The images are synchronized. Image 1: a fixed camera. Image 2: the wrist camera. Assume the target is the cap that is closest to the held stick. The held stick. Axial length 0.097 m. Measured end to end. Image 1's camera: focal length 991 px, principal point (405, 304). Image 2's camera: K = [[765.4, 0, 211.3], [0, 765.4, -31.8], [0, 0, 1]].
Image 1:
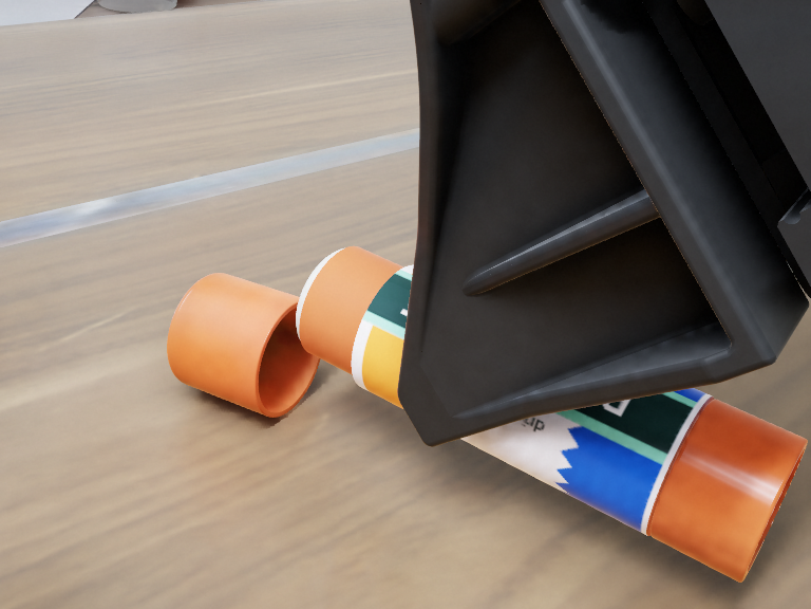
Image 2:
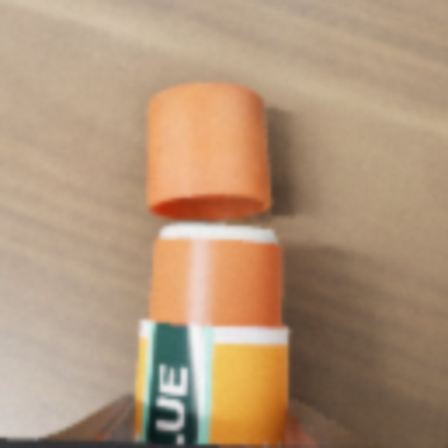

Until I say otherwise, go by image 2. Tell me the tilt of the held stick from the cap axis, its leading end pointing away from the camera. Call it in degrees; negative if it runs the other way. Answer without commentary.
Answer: -5

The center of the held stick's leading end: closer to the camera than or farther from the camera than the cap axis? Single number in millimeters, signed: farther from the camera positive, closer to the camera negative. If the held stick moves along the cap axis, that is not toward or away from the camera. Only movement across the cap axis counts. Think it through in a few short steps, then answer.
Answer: Image 2: leading end at (219, 229), cap at (209, 208)
Image 1: leading end at (326, 296), cap at (291, 359)
Let g be the gap along the axis, d the offset away from image 2's camera, and s the offset to the right in image 2
s ≈ 1.8 mm
In image 2 it looks 4.0 mm out along the axis: 0.98 g + 0.2 d = 4.0
In image 1 it looks -15.0 mm across the axis (down is positive): 0.81 d - 0.59 s = -15.0
Solving: g = 7.6 mm, d = -17.2 mm
=> -17.2

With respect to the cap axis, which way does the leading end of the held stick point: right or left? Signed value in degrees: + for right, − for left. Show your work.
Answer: Leading end at (219, 229)
30 mm back along its center line: (211, 404)
If it were straight, that would be at (225, 405)
The difference has a component of 14.1 px left
At about 5.59 px/mm, that's 14.1 / 5.59 = 2.5 mm
Its tail end leans asin(2.5 / 30) = 5° that way, so its leading end points right
=> 5
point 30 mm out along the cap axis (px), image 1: (410, 401)
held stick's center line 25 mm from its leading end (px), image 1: (424, 343)
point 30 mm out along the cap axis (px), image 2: (214, 361)
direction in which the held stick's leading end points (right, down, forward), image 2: [0.05, -0.92, 0.40]
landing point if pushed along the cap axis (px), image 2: (217, 190)
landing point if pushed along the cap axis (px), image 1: (297, 286)

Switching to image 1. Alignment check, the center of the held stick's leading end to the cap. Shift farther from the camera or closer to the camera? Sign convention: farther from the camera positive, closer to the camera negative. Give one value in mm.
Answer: 8.2

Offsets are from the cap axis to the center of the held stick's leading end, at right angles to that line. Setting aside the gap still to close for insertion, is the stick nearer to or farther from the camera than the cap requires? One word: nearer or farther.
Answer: nearer
